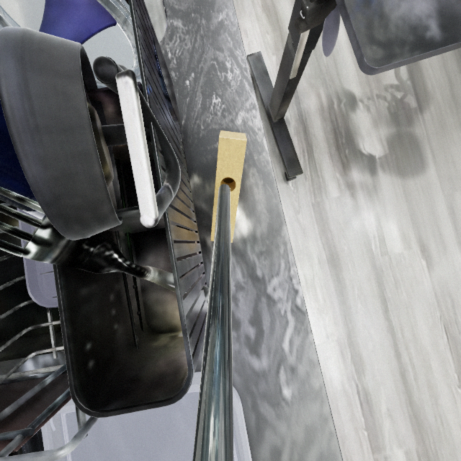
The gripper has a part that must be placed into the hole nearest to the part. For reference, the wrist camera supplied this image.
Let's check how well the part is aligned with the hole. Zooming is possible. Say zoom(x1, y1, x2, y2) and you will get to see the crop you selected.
zoom(180, 130, 280, 230)
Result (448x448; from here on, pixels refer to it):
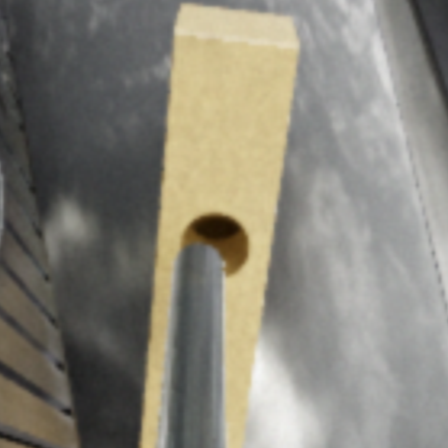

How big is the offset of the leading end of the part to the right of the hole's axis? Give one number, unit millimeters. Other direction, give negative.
-3

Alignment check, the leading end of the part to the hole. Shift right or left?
Right

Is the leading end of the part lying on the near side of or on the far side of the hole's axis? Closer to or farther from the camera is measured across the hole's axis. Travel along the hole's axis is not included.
Far side

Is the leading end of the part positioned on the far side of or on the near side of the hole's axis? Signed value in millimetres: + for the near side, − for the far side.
-3

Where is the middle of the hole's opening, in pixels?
(214, 247)

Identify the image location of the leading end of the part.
(198, 267)

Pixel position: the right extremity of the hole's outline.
(249, 249)

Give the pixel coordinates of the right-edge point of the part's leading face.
(223, 268)

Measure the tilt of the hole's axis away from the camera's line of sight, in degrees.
20 degrees

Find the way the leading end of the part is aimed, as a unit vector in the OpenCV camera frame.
[-0.01, -0.53, 0.85]

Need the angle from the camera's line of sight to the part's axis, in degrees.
22 degrees

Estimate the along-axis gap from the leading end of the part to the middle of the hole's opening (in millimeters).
3 mm

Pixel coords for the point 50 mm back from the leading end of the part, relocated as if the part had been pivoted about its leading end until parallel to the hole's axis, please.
(190, 381)

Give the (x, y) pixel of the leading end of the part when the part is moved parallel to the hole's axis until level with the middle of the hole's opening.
(198, 261)
